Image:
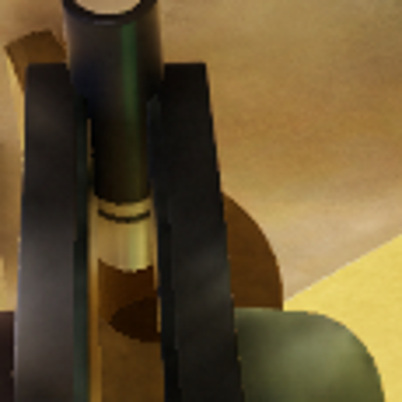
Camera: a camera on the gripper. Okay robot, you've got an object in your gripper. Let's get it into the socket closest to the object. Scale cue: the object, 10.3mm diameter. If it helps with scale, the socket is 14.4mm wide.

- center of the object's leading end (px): (130, 237)
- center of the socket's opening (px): (150, 283)
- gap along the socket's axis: 3.8 mm
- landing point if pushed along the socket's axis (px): (131, 254)
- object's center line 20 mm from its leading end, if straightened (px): (121, 139)
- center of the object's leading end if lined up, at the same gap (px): (149, 266)
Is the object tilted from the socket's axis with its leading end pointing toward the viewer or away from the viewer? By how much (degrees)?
2° toward
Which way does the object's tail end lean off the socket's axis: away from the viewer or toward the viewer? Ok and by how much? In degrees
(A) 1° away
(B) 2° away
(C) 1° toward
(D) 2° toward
B
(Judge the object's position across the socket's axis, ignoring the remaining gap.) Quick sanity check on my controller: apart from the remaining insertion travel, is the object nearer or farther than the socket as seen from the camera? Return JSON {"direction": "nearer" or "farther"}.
{"direction": "farther"}
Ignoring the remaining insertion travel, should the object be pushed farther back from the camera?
No.
